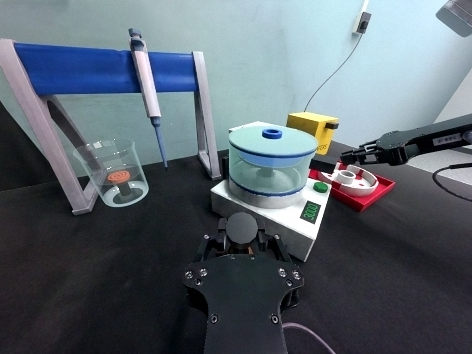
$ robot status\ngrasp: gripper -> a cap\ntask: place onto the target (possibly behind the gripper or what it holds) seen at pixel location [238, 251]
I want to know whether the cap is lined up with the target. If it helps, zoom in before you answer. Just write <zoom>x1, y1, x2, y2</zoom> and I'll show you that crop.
<zoom>190, 180, 290, 280</zoom>
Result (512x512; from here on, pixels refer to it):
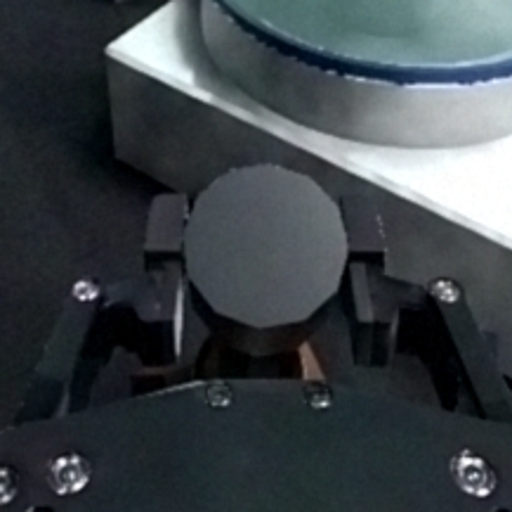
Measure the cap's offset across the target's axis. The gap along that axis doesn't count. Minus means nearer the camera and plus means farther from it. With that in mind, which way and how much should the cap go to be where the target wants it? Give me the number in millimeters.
-15.3 mm
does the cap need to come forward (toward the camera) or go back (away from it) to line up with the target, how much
forward, 15.3 mm
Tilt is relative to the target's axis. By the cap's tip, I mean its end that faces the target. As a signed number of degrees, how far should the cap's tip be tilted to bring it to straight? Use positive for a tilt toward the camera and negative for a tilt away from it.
+20°
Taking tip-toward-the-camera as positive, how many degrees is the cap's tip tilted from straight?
-20 degrees
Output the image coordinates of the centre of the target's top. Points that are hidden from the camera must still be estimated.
x=249, y=366
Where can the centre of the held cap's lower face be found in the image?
x=262, y=275
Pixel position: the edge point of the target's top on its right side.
x=305, y=370
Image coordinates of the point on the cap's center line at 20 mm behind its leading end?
x=264, y=244
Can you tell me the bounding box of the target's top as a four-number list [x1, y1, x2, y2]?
[194, 317, 304, 422]
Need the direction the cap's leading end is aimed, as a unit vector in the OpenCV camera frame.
[0.00, 0.61, 0.79]
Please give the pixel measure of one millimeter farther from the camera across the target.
4.2
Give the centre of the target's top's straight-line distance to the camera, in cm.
19.7 cm
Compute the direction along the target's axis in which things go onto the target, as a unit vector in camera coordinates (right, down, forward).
[-0.01, 0.85, 0.53]
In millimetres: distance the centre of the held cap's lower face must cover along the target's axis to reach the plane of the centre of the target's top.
11.6 mm
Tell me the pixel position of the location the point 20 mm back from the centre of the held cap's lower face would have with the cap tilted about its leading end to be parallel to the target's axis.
x=265, y=215
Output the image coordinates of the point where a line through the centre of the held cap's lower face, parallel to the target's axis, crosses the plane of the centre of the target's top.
x=261, y=307
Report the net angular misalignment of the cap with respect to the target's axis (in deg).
20°
